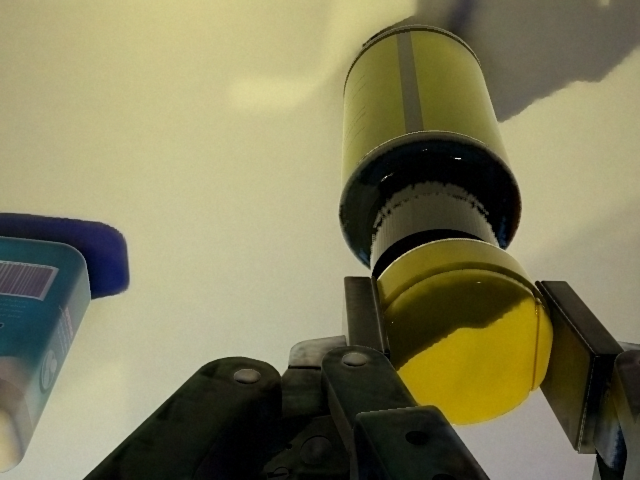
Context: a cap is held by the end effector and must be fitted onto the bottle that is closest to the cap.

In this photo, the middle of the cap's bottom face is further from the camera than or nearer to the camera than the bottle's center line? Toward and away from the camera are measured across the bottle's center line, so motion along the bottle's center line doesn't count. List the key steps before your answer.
Leading end at (450,313), bottle at (437,282)
Gap along the axis ≈ 9.9 mm
Pushed straight on, it lands at (446,286)
Its miss has a component of 5.0 px further from the camera
Scale that way ≈ 3.08 px/mm
Offset = 5.0 / 3.08 = 1.6 mm
Answer: further
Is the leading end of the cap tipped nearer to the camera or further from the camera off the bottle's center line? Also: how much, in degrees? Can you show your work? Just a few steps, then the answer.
If it were straight, the cap would be seen about 44° from end-on
It's seen about 34° from end-on
Its rear end leans 44 - 34 = 10° nearer to the camera, so its leading end points further from the camera
Answer: further, 10°
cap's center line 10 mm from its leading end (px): (458,338)
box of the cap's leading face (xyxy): [365, 238, 535, 381]
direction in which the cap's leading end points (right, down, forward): [-0.02, -0.45, 0.89]
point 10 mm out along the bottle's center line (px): (440,310)
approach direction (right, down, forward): [0.05, -0.61, 0.79]
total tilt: 11°
